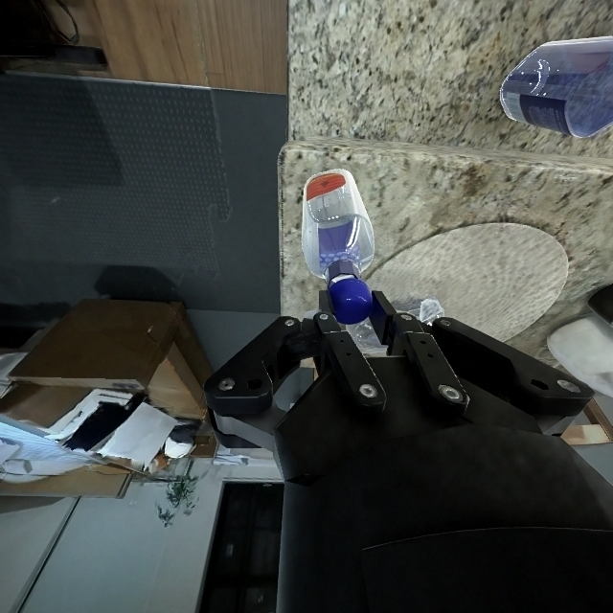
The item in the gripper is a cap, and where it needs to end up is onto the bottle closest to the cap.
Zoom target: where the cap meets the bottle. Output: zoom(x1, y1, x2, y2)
zoom(290, 230, 390, 330)
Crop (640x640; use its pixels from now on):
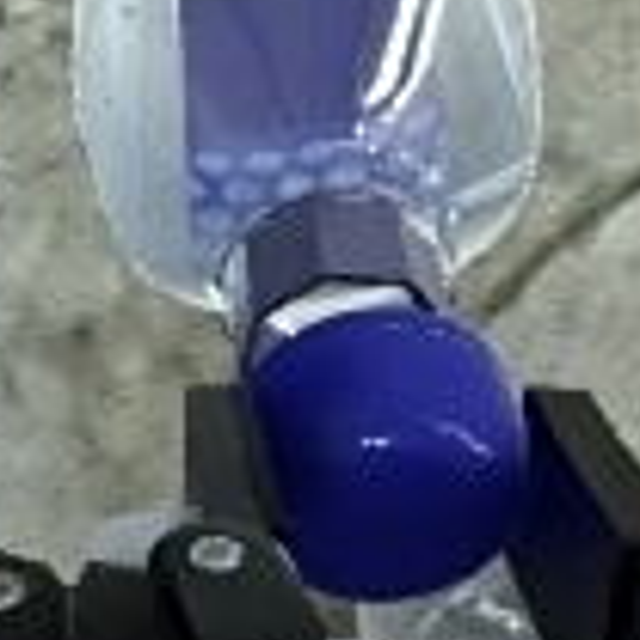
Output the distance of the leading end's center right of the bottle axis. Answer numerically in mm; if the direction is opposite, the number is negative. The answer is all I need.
1.9
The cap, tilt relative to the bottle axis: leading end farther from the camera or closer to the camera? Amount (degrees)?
0°
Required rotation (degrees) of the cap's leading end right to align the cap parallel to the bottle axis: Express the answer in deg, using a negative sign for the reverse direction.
1
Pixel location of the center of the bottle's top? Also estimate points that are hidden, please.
[345, 357]
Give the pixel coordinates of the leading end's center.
[369, 402]
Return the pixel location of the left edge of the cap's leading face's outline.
[237, 425]
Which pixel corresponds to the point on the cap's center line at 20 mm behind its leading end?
[393, 528]
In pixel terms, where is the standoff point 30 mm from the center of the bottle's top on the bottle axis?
[374, 540]
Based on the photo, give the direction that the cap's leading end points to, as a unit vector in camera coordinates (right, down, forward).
[-0.01, -0.72, 0.70]
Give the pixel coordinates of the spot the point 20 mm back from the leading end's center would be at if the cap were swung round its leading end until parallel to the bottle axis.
[390, 527]
